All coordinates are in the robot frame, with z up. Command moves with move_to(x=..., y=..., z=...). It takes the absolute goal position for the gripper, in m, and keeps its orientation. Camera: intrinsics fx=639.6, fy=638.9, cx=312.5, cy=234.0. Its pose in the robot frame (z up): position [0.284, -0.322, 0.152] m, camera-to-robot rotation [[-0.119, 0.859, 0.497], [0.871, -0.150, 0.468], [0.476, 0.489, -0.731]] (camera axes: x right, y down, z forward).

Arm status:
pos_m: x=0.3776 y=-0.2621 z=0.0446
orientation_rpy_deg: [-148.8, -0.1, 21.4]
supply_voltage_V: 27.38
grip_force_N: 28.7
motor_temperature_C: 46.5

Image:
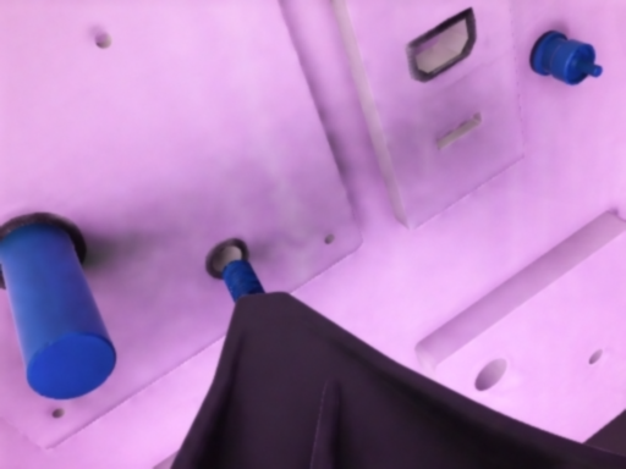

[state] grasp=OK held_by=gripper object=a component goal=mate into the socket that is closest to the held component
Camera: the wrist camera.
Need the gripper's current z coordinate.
0.0446 m
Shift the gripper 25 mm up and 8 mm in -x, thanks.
move_to(x=0.3696, y=-0.2621, z=0.0696)
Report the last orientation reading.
[-148.8, -0.1, 21.4]
